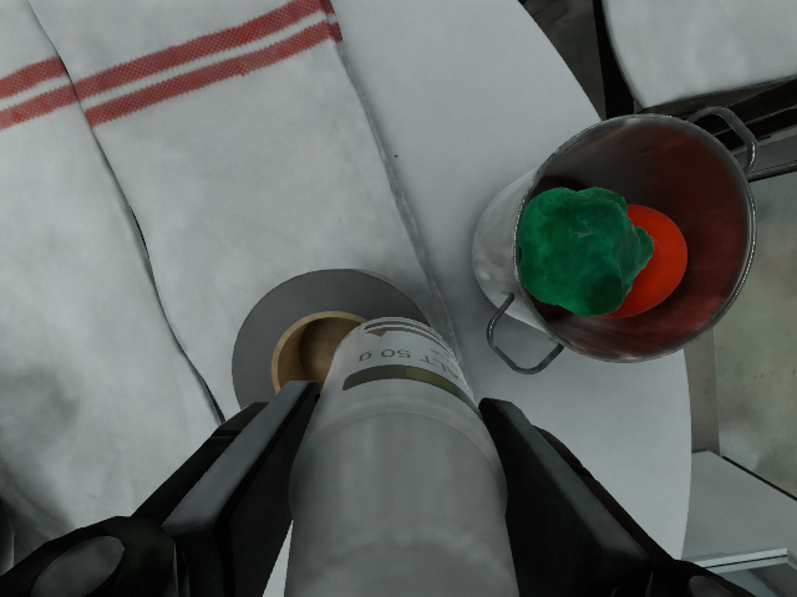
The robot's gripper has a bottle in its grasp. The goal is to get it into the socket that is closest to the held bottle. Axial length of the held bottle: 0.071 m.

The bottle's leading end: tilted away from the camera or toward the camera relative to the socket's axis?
Toward

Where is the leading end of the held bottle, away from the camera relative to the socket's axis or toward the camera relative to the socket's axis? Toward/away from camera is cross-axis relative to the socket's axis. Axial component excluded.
Toward

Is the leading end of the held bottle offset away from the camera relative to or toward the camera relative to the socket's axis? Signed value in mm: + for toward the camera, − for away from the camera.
13

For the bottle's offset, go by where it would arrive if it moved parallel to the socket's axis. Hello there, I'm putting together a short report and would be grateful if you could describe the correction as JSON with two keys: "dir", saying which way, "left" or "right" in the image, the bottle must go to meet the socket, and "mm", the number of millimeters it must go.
{"dir": "left", "mm": 22}

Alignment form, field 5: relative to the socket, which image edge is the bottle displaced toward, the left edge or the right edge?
Right edge
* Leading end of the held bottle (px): (395, 378)
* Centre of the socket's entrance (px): (337, 374)
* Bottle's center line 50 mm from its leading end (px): (397, 498)
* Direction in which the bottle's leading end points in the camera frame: [-0.02, -0.16, 0.99]
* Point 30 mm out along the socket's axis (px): (318, 408)
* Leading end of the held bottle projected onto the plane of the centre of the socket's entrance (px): (395, 359)
